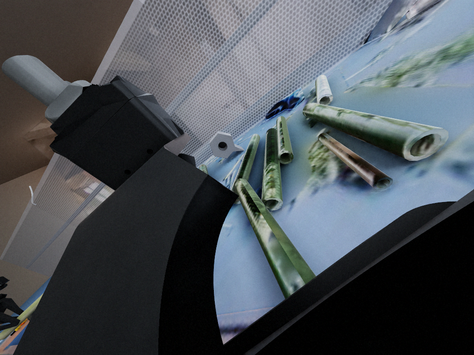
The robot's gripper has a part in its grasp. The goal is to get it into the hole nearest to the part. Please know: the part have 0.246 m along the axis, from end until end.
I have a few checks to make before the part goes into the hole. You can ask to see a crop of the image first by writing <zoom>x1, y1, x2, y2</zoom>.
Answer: <zoom>170, 120, 290, 240</zoom>
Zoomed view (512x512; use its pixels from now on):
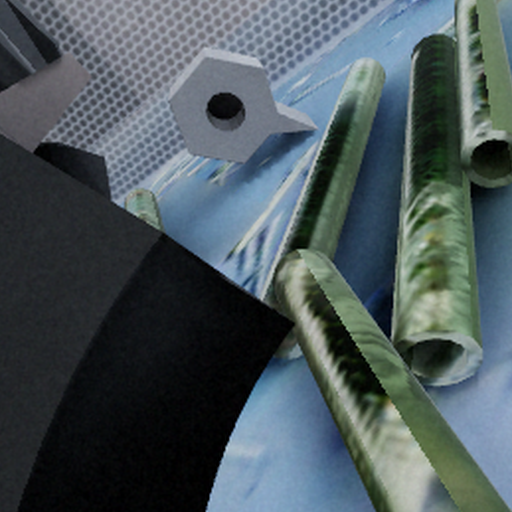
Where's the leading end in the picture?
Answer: (304, 279)
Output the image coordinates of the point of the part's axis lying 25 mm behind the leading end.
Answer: (322, 309)
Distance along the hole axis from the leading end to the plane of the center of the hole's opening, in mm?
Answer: Unclear when looking along the axis: probably 193 to 239 mm. A side view would settle it.
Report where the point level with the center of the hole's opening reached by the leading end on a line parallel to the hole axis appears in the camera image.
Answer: (251, 133)
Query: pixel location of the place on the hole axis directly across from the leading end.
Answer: (257, 244)
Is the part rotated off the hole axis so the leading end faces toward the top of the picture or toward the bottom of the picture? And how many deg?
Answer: 2° down
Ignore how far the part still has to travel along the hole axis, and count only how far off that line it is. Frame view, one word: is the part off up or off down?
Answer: down
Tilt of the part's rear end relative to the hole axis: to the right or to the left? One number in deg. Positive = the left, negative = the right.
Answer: -5
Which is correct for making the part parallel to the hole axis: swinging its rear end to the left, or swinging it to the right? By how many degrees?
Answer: 5° left
